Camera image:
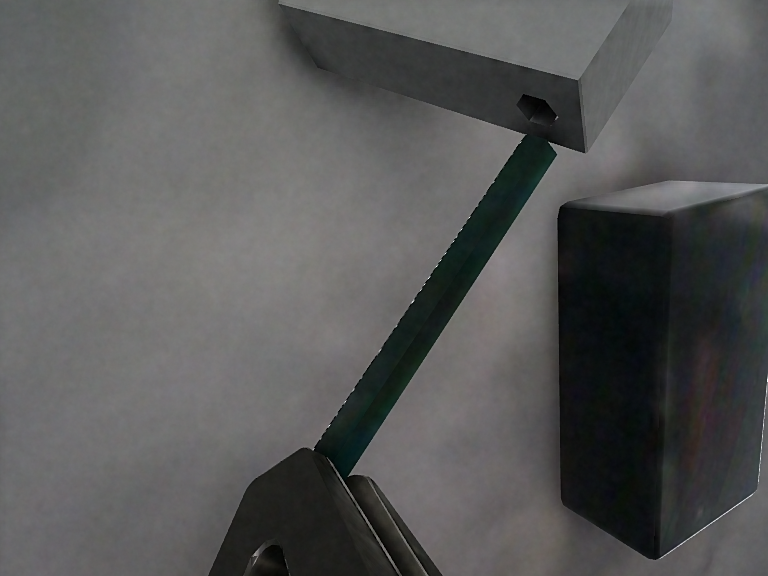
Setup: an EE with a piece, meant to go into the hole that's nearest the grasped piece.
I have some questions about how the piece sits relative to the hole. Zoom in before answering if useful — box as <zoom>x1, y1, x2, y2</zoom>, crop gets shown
<zoom>340, 60, 610, 330</zoom>
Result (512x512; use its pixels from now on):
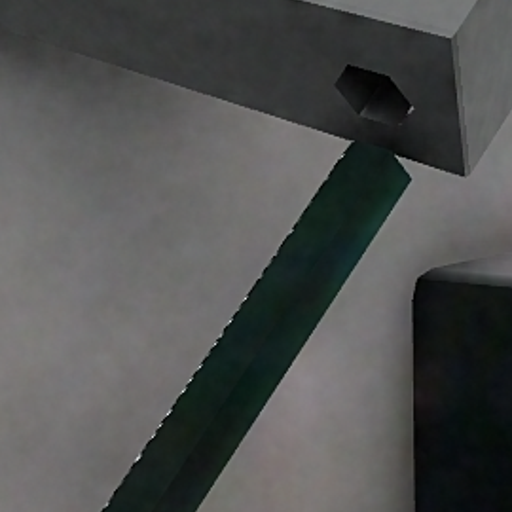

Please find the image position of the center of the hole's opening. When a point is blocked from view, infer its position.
(373, 96)

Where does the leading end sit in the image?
(375, 167)

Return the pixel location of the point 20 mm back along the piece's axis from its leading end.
(272, 323)

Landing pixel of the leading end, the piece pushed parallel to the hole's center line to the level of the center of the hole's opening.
(390, 145)

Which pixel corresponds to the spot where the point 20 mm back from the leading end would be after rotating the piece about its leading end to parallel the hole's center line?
(270, 328)

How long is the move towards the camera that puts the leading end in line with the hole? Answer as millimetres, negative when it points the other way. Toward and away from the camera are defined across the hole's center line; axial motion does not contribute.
+5.9

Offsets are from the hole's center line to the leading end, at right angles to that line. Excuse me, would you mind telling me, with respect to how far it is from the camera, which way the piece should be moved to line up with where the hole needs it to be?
Nearer the camera

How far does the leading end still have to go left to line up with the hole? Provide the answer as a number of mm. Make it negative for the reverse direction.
+4.0

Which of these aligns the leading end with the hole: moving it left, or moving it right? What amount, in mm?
4.0 mm left

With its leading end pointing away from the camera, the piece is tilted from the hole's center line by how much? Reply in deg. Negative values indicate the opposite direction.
+4

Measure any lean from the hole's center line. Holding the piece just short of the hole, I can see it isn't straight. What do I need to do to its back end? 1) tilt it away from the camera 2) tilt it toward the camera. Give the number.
1

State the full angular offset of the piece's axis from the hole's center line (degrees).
4
